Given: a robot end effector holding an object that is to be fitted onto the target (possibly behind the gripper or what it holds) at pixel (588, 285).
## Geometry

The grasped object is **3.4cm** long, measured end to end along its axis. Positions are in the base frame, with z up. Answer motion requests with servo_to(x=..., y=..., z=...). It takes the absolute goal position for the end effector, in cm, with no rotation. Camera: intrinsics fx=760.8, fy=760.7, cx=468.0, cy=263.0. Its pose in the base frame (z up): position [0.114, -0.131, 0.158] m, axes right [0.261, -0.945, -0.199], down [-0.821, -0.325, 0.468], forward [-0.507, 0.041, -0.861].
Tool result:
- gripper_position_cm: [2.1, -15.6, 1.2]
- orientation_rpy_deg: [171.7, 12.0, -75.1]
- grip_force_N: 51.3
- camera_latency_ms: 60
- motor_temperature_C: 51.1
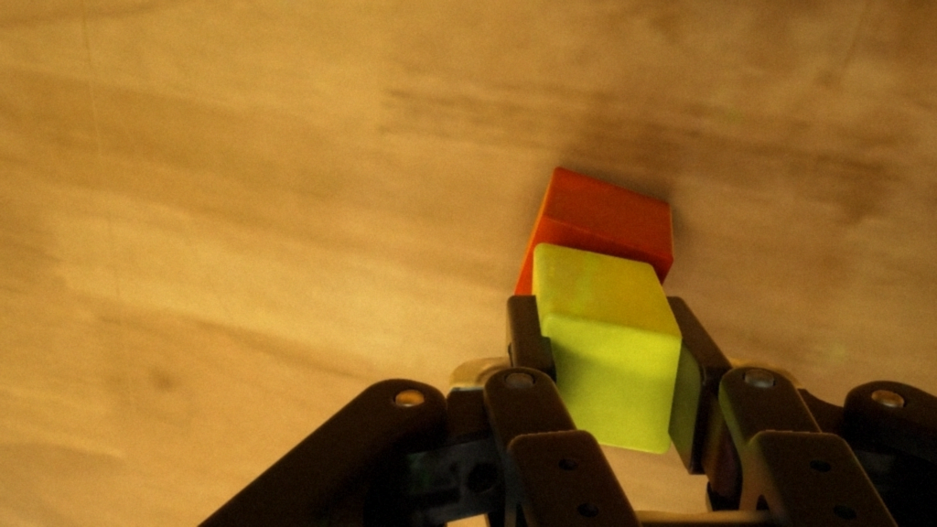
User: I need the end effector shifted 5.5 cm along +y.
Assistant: servo_to(x=2.1, y=-10.1, z=1.2)
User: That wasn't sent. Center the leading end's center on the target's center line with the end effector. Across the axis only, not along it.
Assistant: servo_to(x=2.3, y=-15.4, z=1.2)
